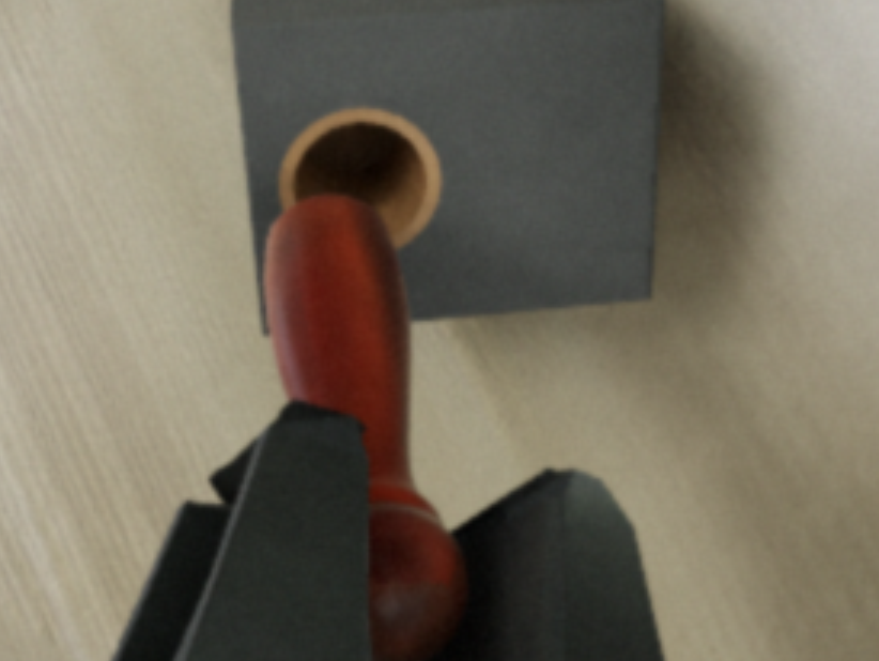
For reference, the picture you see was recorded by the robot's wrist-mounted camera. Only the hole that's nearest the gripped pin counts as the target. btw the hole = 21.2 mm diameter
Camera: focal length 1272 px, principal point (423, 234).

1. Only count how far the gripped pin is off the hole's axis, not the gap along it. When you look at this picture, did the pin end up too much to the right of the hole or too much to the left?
left

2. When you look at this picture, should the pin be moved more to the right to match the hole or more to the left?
right

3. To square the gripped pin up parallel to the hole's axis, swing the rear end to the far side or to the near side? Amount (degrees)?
9.0 degrees to the near side

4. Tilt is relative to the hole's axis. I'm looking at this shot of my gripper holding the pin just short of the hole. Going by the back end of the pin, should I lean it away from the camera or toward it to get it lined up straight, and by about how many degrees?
Toward the camera, 9.0°

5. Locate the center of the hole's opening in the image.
(360, 185)

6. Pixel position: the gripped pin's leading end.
(328, 244)

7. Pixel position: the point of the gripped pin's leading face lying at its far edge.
(337, 293)

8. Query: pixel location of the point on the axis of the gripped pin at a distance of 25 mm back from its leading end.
(344, 352)

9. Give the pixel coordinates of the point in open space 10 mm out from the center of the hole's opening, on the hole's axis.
(366, 210)

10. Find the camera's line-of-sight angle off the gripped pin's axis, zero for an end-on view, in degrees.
34.4

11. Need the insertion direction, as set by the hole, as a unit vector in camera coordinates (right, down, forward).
[-0.13, -0.42, 0.90]

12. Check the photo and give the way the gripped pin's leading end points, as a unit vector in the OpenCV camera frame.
[-0.14, -0.55, 0.82]

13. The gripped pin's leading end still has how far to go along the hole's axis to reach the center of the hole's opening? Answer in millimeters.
19.4 mm

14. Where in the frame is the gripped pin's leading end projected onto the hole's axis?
(372, 236)

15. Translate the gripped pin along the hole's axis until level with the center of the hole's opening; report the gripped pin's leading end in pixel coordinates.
(320, 192)
